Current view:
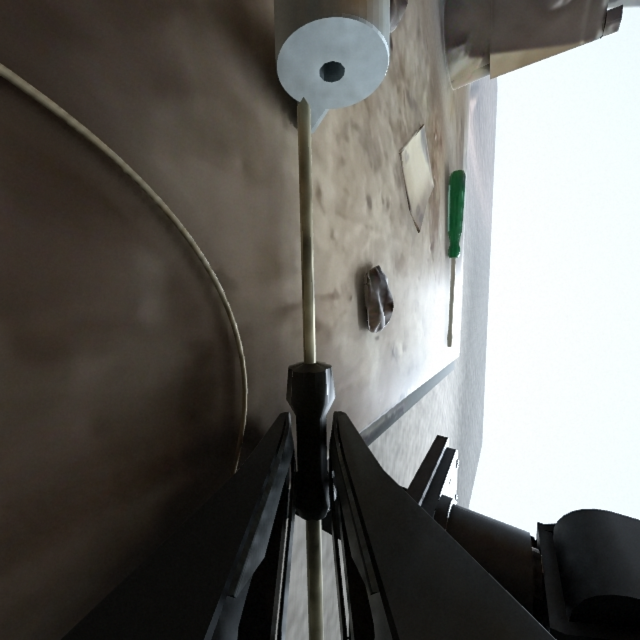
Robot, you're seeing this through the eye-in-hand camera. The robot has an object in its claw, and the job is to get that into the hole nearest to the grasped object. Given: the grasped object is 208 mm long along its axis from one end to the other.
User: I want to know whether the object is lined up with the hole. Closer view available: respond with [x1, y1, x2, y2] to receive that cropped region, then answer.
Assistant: [240, 40, 410, 210]
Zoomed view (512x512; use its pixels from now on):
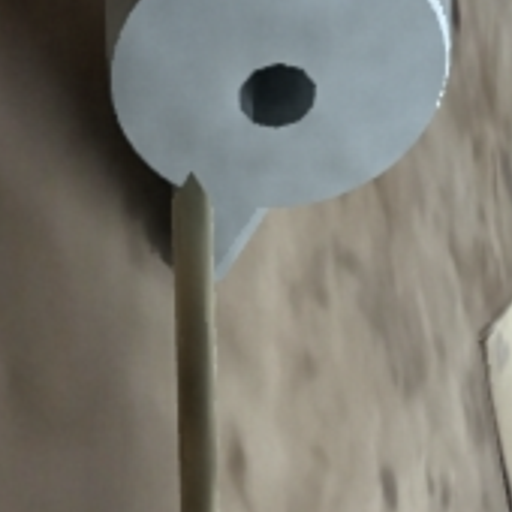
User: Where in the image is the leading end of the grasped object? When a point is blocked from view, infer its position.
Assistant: (191, 170)
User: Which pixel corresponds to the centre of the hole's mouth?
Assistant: (277, 97)
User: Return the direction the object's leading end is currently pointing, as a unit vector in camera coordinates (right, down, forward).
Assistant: [-0.02, -0.99, -0.11]
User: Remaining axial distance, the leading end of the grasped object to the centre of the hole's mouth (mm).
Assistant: 5 mm
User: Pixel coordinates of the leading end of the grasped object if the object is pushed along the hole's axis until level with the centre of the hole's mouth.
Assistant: (190, 113)
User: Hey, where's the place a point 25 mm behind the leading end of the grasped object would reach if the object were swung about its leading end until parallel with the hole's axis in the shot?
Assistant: (197, 441)
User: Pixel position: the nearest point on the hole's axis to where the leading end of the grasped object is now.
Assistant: (278, 155)
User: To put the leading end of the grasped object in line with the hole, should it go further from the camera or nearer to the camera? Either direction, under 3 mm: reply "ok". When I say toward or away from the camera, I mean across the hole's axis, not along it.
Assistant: ok
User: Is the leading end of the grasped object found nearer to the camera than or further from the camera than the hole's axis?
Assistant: Further
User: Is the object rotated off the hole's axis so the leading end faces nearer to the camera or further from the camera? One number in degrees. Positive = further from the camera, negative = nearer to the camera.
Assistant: -1
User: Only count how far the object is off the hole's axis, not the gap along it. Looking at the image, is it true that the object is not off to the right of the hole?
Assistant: Yes
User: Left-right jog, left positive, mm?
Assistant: -8 mm
